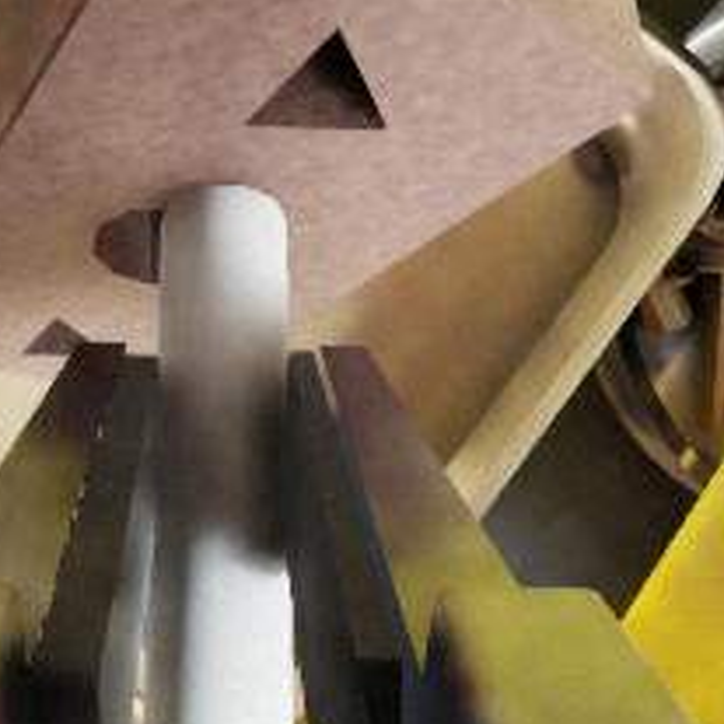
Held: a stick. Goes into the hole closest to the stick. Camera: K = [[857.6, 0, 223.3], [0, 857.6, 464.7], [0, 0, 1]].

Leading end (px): (223, 222)
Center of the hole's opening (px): (163, 249)
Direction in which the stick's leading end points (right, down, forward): [0.01, -0.96, 0.29]
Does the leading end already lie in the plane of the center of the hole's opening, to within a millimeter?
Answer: Yes
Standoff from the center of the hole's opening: 0.7 mm
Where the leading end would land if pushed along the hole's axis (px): (223, 215)
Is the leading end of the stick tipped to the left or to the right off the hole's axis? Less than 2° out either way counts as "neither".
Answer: neither
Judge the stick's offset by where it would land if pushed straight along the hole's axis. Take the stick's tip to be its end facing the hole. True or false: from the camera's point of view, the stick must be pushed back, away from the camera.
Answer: True
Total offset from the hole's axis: 8.7 mm
